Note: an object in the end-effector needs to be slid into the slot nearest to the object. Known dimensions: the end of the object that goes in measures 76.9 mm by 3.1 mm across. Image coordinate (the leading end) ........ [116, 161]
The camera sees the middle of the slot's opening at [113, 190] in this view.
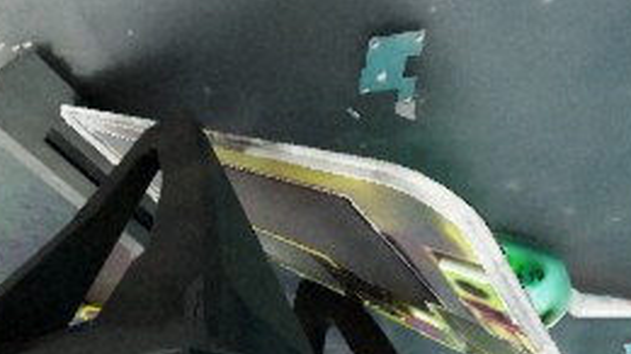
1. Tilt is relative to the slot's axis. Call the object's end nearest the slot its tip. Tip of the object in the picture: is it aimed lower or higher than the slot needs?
higher

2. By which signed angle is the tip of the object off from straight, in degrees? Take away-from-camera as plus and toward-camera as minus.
+7°

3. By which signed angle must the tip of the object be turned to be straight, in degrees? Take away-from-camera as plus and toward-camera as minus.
-7°

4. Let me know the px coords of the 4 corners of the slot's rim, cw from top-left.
[52, 126], [172, 233], [165, 245], [41, 139]

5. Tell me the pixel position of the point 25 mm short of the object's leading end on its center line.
[142, 171]

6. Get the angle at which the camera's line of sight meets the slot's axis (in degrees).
33

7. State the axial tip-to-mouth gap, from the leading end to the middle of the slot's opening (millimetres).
3
